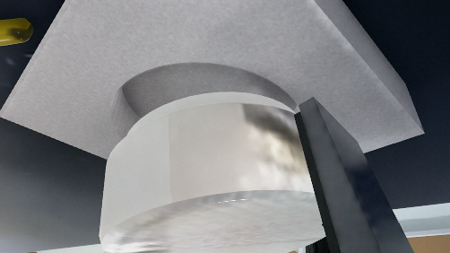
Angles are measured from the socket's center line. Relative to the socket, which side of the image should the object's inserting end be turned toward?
Right

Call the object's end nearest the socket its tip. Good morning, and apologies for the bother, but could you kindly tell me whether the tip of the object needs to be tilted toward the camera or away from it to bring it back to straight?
Toward

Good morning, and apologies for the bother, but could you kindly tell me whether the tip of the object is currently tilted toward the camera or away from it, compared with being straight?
Away

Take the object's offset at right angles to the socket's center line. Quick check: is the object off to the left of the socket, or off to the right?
It's off to the right.

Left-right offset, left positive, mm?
-3.9 mm

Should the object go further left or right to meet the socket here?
left

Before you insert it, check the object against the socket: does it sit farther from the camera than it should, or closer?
Closer

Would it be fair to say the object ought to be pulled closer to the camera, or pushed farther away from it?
pushed

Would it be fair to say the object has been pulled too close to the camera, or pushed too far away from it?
pulled
